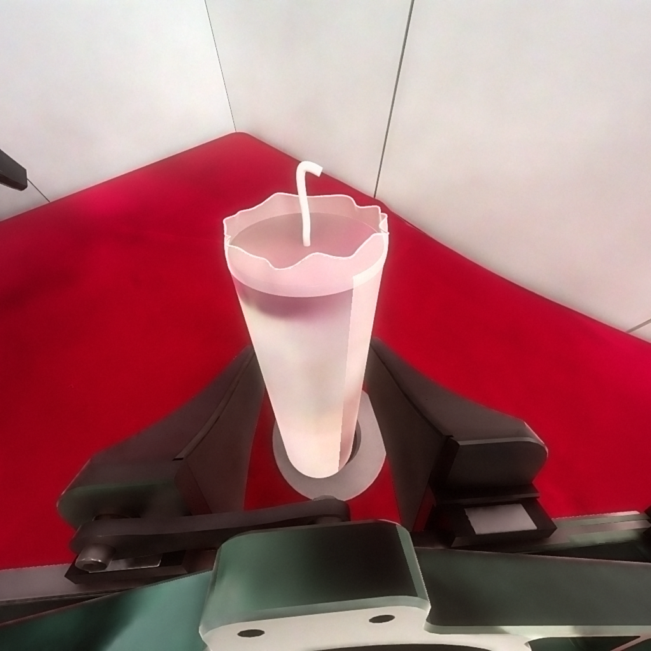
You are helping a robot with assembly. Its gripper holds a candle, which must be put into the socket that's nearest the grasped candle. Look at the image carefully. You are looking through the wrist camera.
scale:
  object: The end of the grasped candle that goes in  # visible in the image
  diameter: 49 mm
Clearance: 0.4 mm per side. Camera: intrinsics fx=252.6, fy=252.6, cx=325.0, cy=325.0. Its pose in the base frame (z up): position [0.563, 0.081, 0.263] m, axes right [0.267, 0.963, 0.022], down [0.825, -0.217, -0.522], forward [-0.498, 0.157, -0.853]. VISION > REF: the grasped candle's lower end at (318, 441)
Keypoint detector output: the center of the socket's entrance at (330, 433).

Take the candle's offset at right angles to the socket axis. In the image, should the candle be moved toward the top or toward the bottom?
Top

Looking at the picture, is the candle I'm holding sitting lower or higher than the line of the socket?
lower

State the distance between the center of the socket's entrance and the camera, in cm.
21.8 cm

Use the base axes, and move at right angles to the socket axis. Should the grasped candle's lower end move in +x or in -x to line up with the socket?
-x

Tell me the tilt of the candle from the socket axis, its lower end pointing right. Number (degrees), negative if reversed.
1

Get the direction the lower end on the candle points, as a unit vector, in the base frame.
[0.24, -0.04, -0.97]

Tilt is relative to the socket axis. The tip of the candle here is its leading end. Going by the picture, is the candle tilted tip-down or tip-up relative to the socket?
tip-down

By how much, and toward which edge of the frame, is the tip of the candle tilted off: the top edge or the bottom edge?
14° toward the bottom edge

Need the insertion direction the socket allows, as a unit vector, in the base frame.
[0.00, 0.00, -1.00]

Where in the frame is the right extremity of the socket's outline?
(361, 433)

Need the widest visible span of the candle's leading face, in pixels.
68 px

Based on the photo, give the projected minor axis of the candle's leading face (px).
65 px

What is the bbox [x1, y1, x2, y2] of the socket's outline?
[298, 401, 361, 469]

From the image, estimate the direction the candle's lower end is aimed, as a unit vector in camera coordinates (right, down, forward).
[0.00, 0.72, 0.70]

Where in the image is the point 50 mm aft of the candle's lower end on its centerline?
(317, 408)

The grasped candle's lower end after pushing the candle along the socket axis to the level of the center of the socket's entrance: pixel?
(318, 443)

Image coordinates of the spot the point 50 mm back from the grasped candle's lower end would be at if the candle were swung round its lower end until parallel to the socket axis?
(318, 430)

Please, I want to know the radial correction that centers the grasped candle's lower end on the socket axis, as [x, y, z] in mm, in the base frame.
[-4.8, 10.4, 0.0]

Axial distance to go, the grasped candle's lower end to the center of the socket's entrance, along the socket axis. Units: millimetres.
Unclear when looking along the axis: probably 0 to 23 mm. A side view would help.

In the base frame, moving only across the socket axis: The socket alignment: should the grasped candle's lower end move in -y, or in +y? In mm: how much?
+y, 10 mm
